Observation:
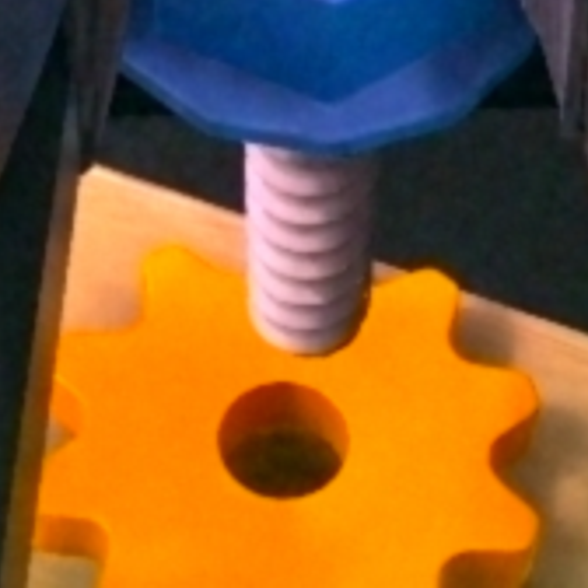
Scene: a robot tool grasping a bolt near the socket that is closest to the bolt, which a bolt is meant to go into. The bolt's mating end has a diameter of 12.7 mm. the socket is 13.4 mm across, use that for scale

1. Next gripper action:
Shift the bolt 1.9 mm to the left and 3.3 mm away from the viewer. Then slide it straight in.
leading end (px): (309, 306)
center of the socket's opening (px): (283, 438)
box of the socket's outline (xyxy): [218, 381, 348, 497]
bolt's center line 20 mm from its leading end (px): (312, 177)
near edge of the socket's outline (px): (281, 498)
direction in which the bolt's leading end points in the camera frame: [0.01, 0.64, 0.77]
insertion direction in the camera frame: [-0.01, 0.64, 0.77]
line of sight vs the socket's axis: 29 deg
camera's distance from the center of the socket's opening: 22.4 cm
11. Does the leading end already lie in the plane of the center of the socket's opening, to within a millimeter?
no
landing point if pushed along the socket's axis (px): (301, 467)
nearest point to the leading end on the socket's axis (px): (289, 275)
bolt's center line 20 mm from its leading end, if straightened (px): (315, 177)
